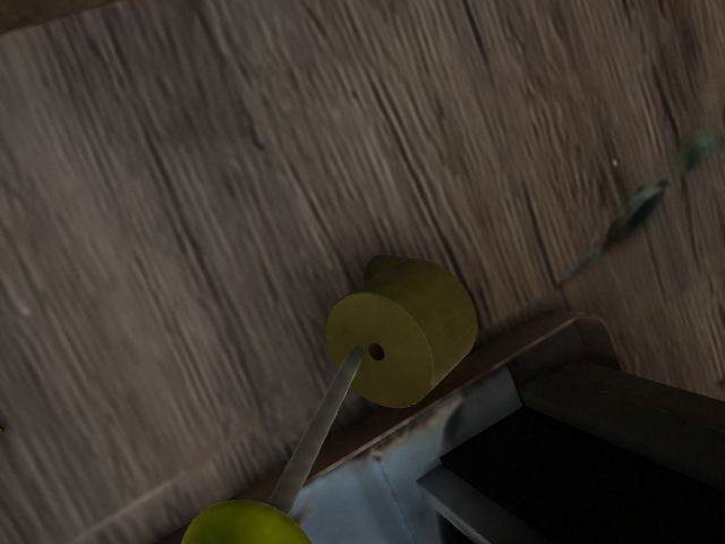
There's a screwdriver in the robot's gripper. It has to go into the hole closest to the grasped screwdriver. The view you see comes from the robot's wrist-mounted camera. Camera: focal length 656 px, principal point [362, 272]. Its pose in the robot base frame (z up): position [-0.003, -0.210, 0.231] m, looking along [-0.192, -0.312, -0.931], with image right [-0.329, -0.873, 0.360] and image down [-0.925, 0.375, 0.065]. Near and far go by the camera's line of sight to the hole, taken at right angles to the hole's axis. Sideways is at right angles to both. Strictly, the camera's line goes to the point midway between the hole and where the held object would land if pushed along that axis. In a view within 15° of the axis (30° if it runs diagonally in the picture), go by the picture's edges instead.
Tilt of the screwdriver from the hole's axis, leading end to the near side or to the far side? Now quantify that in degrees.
24 degrees to the far side
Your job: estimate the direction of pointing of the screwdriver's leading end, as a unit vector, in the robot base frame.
[0.00, -0.55, -0.84]
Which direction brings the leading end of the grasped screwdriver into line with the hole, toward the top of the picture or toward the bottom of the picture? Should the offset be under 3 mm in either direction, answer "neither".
down
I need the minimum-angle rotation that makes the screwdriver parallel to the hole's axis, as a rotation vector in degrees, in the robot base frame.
[-26, 0, 0]
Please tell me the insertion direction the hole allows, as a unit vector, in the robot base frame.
[0.00, -0.86, -0.51]
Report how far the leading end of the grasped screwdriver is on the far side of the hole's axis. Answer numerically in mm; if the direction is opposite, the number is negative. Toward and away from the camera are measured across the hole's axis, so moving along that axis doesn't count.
1.5
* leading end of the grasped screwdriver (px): [359, 347]
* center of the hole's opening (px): [376, 351]
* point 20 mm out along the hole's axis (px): [339, 382]
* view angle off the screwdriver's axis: 24 degrees
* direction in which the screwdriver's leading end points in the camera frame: [0.18, -0.26, 0.95]
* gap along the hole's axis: 3.4 mm
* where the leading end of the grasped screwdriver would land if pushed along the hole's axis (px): [365, 343]
